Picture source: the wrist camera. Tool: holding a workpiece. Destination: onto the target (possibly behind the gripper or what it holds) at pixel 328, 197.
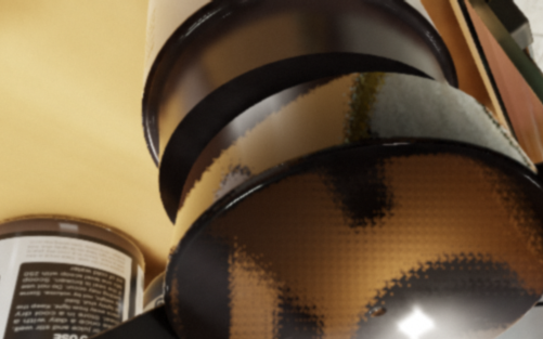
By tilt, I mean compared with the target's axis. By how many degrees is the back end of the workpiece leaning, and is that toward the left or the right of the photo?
2.8°, toward the left.
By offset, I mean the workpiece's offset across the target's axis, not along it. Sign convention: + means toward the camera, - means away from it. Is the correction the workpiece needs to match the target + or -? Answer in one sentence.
The correction is +.
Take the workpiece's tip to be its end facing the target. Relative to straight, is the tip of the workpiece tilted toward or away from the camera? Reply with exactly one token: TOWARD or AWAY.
AWAY
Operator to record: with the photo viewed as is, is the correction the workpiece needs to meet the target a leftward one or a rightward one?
Leftward
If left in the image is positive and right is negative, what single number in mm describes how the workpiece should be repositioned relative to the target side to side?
+6 mm
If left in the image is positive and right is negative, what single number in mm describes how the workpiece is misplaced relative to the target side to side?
-6 mm
